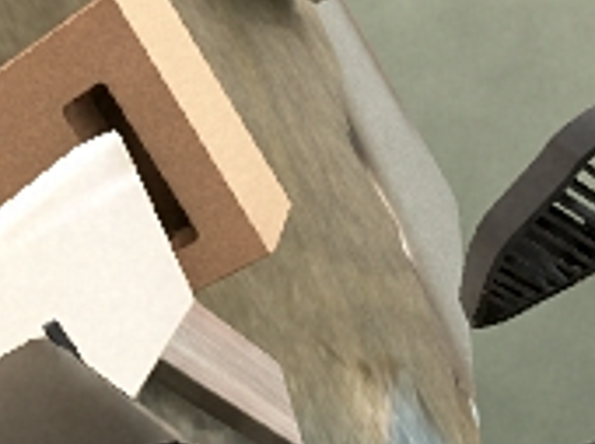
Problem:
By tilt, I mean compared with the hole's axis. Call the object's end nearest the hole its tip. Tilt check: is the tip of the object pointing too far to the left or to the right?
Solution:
right

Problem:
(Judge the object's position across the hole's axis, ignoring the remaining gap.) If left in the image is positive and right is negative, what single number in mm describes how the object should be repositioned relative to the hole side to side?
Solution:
+8 mm

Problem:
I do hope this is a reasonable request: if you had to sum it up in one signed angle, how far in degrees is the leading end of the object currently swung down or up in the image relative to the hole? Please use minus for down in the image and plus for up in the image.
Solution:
+2°

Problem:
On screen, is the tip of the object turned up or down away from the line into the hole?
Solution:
up

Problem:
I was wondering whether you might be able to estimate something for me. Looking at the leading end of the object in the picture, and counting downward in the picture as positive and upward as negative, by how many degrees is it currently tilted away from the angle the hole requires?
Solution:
-2°

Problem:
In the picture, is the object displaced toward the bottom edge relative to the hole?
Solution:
Yes

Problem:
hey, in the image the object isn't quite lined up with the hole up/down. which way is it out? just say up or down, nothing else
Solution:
down

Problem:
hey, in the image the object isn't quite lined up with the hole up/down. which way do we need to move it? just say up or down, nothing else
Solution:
up

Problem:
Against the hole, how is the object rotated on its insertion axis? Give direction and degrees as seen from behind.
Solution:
Clockwise 8°

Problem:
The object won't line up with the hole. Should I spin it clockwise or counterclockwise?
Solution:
Spin it 8° counterclockwise.

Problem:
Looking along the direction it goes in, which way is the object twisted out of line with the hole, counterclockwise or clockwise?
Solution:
It's twisted 8° clockwise out of line.
